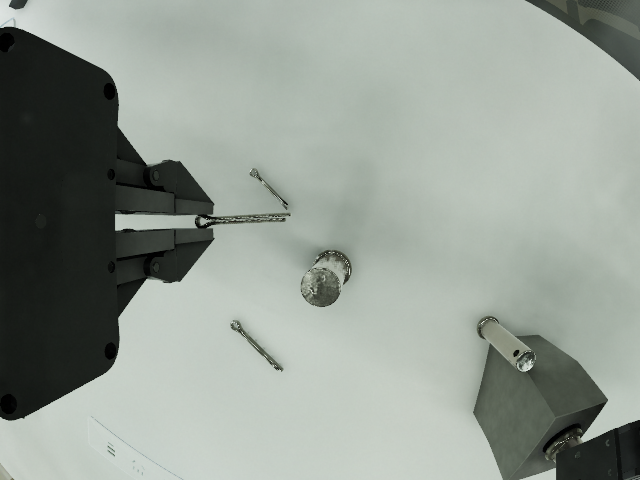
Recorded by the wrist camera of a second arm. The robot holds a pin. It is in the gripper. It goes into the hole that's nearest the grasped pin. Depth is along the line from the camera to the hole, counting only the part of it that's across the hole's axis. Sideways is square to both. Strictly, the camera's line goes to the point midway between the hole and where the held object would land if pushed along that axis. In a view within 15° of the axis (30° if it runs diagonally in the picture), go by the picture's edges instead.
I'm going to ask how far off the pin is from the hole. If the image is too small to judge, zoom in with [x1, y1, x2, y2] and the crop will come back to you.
[500, 380, 600, 480]
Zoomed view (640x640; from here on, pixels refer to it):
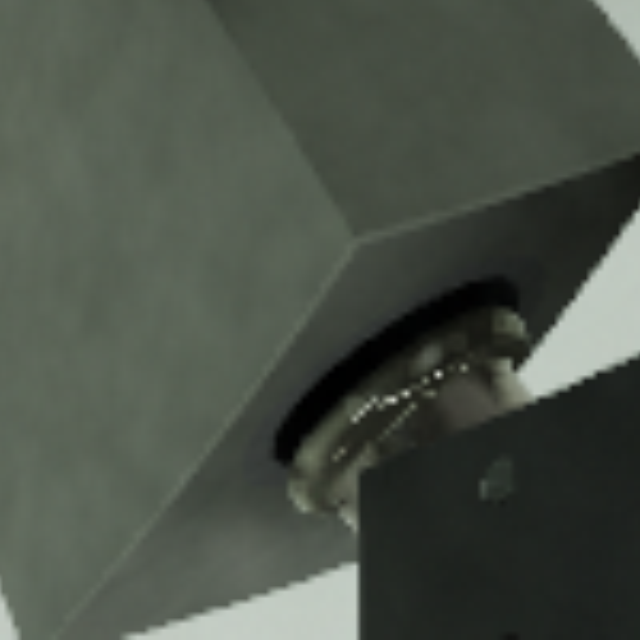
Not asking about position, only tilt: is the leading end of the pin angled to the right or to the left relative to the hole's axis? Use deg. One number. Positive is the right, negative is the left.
-4
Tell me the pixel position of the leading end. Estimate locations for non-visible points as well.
(397, 396)
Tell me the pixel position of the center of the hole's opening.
(398, 376)
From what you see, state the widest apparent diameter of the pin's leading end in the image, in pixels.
287
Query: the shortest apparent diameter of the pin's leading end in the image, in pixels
74
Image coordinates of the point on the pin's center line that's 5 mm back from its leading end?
(423, 434)
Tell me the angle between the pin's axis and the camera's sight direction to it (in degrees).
73
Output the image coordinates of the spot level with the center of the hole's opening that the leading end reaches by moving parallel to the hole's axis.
(390, 384)
